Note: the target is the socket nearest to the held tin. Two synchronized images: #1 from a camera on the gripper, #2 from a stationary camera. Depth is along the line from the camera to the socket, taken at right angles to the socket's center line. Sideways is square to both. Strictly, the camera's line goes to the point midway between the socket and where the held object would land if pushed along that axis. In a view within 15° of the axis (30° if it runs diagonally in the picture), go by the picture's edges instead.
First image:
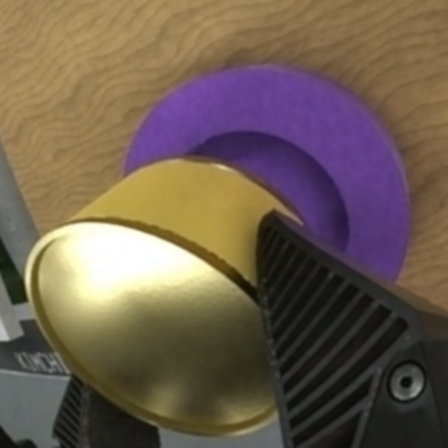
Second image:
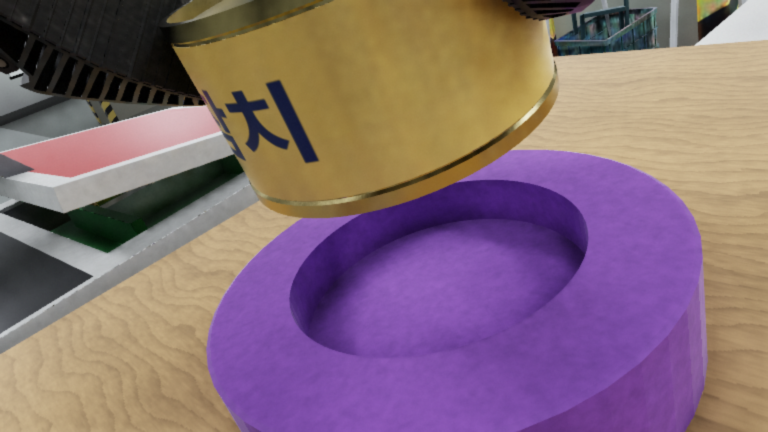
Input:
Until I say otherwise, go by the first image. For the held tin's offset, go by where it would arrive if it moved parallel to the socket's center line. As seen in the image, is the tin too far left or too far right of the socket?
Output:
Too far left
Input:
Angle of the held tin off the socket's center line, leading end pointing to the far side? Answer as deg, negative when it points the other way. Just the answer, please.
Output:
-2
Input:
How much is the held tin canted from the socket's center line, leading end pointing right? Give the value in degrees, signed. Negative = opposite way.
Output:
-6
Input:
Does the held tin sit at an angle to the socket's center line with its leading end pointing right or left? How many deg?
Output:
6° left
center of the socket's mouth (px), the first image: x=249, y=228
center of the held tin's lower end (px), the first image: x=203, y=264
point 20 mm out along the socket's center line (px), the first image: x=229, y=252
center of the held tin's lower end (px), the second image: x=397, y=121
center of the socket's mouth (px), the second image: x=430, y=250
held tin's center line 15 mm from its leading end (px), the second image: x=375, y=62
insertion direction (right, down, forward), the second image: [0.29, 0.85, 0.43]
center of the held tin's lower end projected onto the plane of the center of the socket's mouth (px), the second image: x=434, y=242
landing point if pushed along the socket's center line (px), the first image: x=242, y=221
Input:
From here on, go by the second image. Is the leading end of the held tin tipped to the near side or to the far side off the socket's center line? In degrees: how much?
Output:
6° to the far side
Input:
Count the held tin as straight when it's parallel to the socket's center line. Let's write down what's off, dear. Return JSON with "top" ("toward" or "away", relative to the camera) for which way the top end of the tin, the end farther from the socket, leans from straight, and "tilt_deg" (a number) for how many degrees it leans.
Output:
{"top": "toward", "tilt_deg": 6}
